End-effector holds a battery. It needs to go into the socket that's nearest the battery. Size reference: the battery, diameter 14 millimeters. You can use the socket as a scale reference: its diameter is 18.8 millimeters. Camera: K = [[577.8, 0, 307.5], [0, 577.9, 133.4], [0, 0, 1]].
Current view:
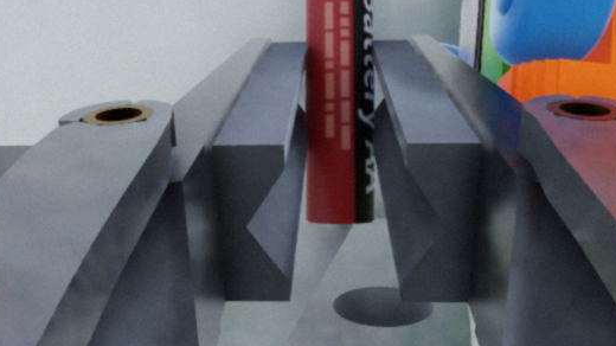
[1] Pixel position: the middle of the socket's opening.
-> x=382, y=305
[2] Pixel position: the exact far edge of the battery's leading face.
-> x=341, y=226
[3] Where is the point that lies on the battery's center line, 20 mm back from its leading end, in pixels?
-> x=339, y=128
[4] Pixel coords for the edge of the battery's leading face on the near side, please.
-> x=339, y=230
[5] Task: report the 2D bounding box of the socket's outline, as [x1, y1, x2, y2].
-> [332, 286, 433, 327]
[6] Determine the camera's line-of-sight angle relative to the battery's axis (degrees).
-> 86°
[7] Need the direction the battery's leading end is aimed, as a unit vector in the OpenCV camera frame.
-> [0.00, 1.00, -0.09]
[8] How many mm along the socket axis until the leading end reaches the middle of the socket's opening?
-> 13 mm
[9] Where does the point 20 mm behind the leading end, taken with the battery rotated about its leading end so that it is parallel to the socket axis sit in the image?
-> x=338, y=128
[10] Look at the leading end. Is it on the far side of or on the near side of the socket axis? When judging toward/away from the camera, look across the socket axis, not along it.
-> far side
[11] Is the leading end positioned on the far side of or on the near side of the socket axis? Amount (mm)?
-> far side, 7 mm
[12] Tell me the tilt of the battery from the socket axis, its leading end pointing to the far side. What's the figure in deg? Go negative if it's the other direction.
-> -12
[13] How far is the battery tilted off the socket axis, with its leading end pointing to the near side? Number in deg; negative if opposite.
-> +12
